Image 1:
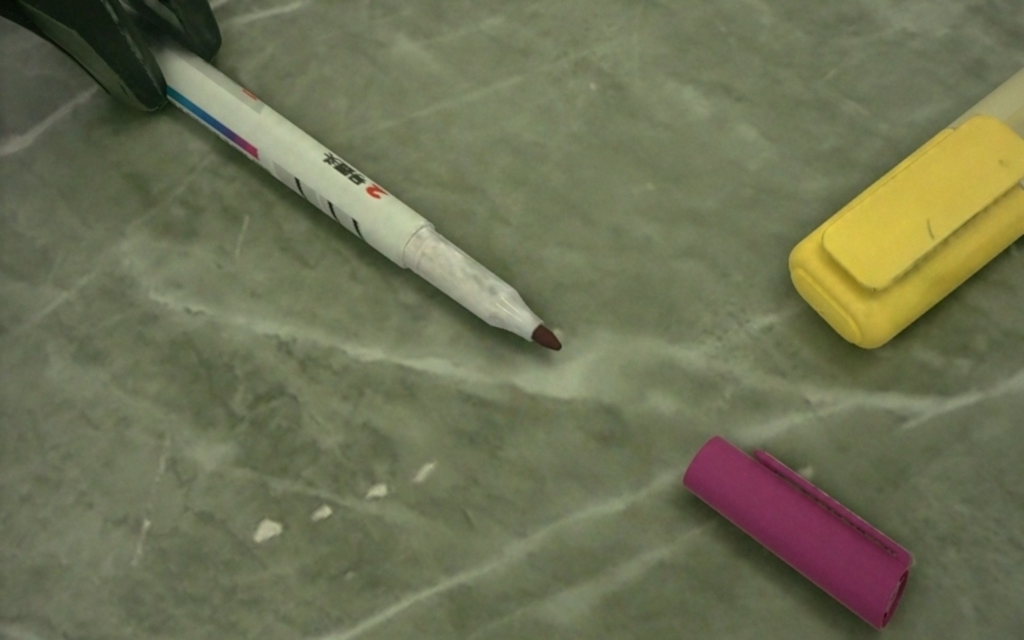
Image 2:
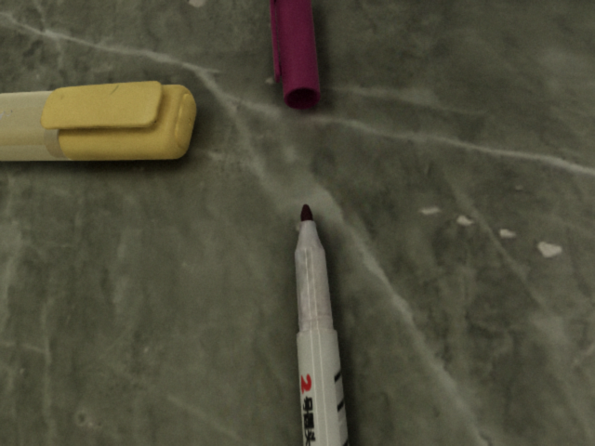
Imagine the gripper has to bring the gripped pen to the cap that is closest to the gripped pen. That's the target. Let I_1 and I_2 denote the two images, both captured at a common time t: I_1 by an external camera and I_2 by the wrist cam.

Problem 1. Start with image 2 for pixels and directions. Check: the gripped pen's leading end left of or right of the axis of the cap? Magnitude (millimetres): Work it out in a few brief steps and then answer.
Leading end at (305, 204), cap at (302, 98)
Gap along the axis ≈ 33.7 mm
Pushed straight in, it lands at (296, 102)
Its miss has a component of 6.2 px left
Scale that way ≈ 3.38 px/mm
Offset = 6.2 / 3.38 = 1.8 mm
So: Left, 1.8 mm
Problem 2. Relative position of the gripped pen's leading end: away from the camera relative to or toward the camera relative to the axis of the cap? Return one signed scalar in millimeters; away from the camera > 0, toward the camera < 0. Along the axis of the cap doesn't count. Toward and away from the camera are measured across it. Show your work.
Image 2: leading end at (305, 204), cap at (302, 98)
Image 1: leading end at (560, 348), cap at (701, 460)
Let g be the gap along the axis, d the offset away from image 2's camera, and s the offset to the right in image 2
s ≈ -1.8 mm
In image 2 it looks 28.0 mm out along the axis: 0.8 g + 0.6 d = 28.0
In image 1 it looks 32.2 mm out along the axis: 0.97 g - 0.25 d + 0.02 s = 32.2
Solving: g = 33.7 mm, d = 1.8 mm
So: 1.8
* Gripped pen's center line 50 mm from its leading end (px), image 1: (359, 204)
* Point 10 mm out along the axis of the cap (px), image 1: (656, 428)
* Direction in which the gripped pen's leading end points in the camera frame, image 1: [0.76, 0.54, -0.37]
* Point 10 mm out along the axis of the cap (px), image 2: (305, 127)
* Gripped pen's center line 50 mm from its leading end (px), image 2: (322, 396)
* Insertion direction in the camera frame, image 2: [-0.07, -0.91, 0.40]
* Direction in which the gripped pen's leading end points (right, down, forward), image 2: [-0.07, -0.91, 0.40]
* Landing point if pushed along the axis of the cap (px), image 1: (708, 454)
